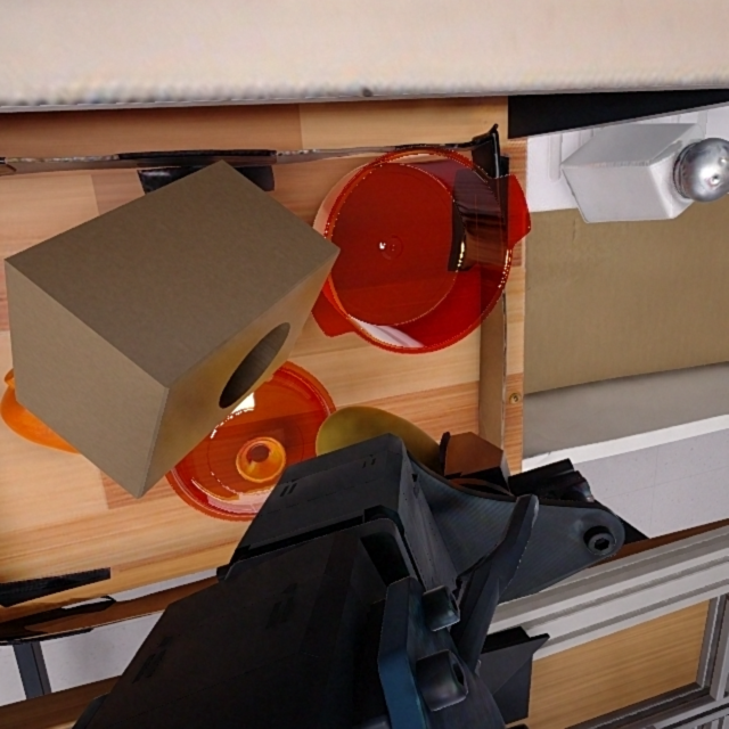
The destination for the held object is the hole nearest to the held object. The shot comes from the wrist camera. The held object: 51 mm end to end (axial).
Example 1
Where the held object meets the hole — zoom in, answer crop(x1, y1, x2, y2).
crop(160, 220, 420, 480)
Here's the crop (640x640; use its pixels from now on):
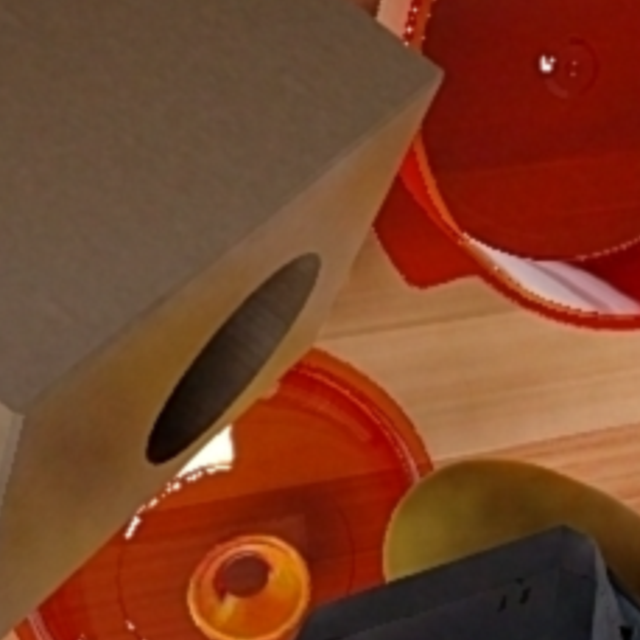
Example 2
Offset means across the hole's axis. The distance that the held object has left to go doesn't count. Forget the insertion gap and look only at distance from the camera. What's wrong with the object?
Too close to the camera.
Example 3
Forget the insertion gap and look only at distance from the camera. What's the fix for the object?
Move it away from the camera.
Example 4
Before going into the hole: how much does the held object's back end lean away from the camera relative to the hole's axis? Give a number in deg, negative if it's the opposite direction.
9.6
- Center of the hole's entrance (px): [234, 360]
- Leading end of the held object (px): [403, 497]
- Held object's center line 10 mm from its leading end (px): [467, 545]
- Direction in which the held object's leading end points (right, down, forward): [-0.78, -0.61, -0.10]
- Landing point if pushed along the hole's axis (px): [226, 357]
